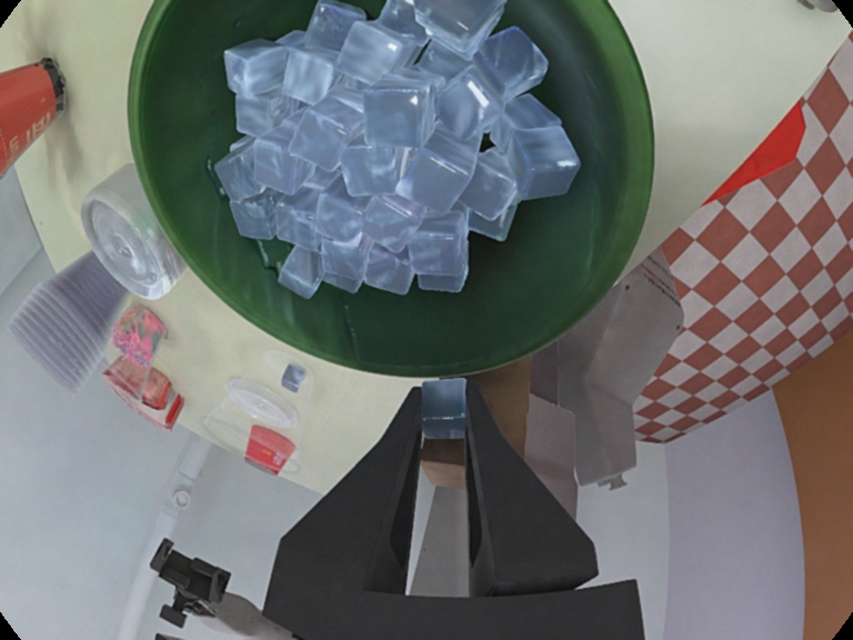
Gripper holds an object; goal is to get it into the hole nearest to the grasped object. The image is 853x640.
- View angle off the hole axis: 28°
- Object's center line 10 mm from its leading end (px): [445, 408]
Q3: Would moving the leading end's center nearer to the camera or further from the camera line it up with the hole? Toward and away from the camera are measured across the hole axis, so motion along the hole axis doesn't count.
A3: Further
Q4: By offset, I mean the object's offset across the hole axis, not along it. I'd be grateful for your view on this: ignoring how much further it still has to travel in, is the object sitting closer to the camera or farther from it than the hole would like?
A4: closer
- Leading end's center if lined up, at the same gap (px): [467, 409]
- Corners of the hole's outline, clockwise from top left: [451, 399], [495, 402], [489, 442], [442, 437]
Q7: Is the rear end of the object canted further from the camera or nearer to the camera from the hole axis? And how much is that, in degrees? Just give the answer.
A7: 1° nearer
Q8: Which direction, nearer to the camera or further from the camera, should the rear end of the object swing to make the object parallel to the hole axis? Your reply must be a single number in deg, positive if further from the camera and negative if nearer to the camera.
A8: 1
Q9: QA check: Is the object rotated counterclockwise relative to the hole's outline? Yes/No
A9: Yes
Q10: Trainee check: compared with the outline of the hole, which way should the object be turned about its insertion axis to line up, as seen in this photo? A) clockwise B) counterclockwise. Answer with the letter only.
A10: A
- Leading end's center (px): [449, 419]
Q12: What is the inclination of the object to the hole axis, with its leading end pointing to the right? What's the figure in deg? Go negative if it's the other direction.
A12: 2
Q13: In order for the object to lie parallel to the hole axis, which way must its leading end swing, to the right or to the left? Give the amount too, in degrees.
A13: 2° left
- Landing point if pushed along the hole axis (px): [452, 429]
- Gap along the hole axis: 9 mm
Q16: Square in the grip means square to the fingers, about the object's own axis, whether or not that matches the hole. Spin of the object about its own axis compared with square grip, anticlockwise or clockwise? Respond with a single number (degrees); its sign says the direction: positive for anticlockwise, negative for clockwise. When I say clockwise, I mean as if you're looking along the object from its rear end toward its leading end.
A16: -1
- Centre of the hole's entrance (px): [469, 420]
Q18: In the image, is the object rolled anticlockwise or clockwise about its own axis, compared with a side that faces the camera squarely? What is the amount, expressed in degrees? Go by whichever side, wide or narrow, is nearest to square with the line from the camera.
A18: 18° clockwise
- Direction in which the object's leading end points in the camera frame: [0.20, 0.67, 0.72]
